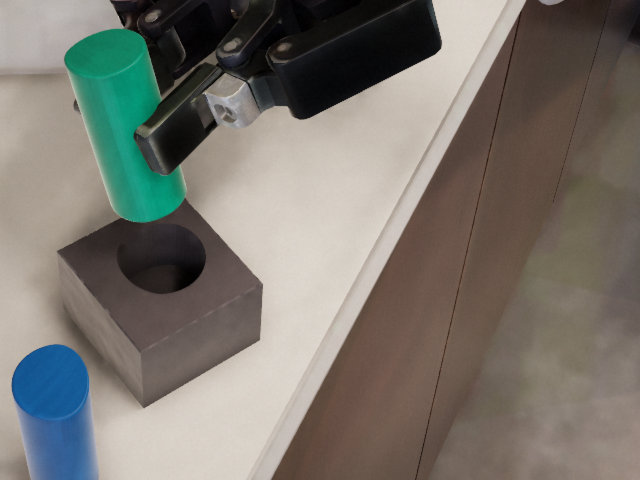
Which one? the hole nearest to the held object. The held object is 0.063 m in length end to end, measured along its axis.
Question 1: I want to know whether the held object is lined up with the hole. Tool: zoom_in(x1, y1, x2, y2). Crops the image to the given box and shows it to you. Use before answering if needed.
zoom_in(0, 0, 390, 390)
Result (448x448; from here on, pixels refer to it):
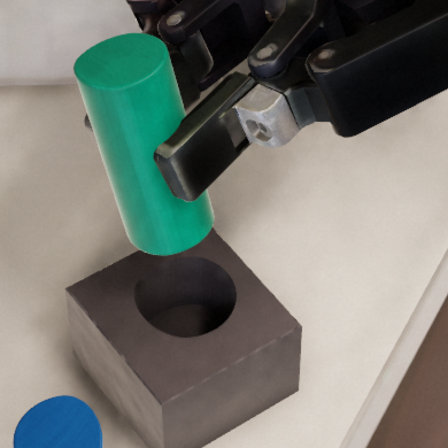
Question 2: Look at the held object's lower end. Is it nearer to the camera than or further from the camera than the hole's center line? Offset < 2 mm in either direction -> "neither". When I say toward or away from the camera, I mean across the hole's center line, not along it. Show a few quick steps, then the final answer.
Bottom at [171, 226], hole at [185, 295]
Gap along the axis ≈ 33.4 mm
Pushed straight in, it lands at [174, 293]
Its miss has a component of 2.7 px further from the camera
Scale that way ≈ 2.42 px/mm
Offset = 2.7 / 2.42 = 1.1 mm
Answer: neither
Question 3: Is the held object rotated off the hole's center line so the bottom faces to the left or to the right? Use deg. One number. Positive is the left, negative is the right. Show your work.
Bottom at [171, 226]
50 mm back along its center line: [131, 96]
If it were straight, that would be at [166, 113]
The difference has a component of 34.9 px to the left
At about 3.5 px/mm, that's 34.9 / 3.5 = 10.0 mm
Its top leans asin(10.0 / 50) = 12° that way, so its bottom points to the right
Answer: -12
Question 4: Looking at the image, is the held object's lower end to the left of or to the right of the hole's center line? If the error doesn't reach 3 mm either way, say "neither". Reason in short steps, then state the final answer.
Bottom at [171, 226], hole at [185, 295]
Gap along the axis ≈ 33.4 mm
Pushed straight in, it lands at [174, 293]
Its miss has a component of 11.4 px to the left
Scale that way ≈ 3.1 px/mm
Offset = 11.4 / 3.1 = 3.7 mm
Answer: Left
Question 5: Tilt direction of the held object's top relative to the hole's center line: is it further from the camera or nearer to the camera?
Further
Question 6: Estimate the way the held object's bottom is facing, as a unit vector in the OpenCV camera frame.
[0.16, 0.74, 0.66]
